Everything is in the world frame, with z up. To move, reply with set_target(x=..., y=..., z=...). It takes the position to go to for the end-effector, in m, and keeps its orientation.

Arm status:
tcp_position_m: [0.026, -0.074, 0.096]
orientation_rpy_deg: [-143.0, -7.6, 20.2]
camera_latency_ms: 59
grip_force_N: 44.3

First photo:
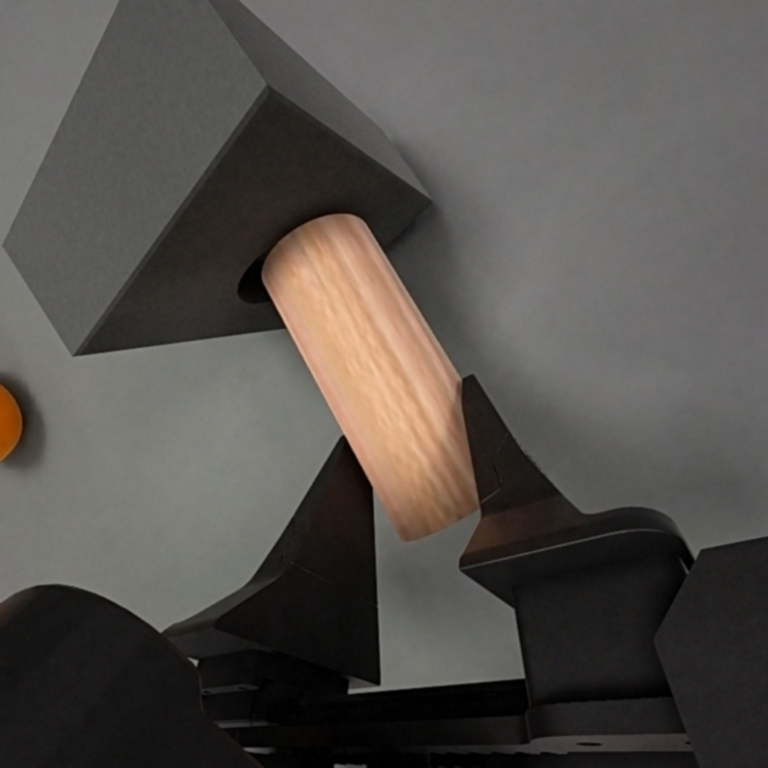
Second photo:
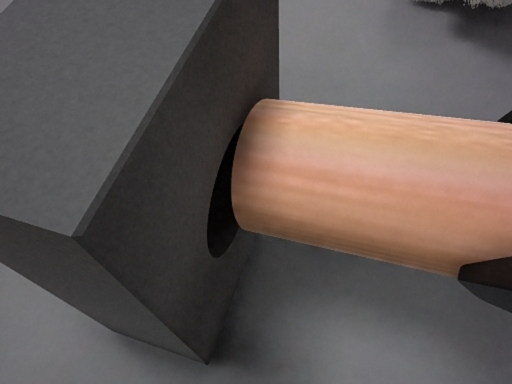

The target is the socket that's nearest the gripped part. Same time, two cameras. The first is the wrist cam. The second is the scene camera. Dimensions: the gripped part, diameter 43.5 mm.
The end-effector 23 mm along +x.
set_target(x=0.049, y=-0.074, z=0.096)
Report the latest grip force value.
44.3 N
